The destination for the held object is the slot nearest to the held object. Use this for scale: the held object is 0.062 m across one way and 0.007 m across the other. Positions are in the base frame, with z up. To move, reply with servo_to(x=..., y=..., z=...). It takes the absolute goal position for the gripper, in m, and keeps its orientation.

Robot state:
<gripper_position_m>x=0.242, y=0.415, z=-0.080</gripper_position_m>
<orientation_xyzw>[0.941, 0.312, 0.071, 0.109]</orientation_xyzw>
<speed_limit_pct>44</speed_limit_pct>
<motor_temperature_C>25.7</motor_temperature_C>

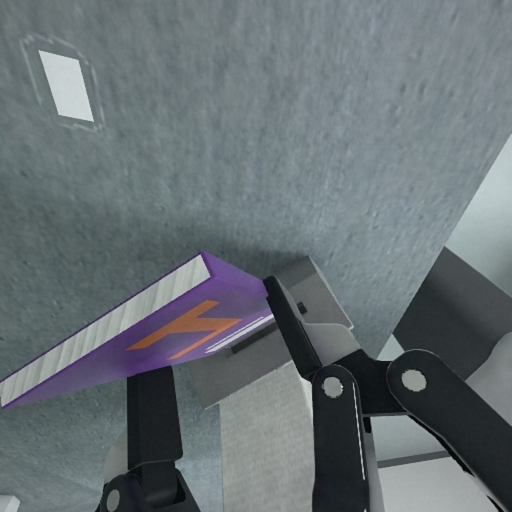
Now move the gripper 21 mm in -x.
servo_to(x=0.221, y=0.415, z=-0.080)
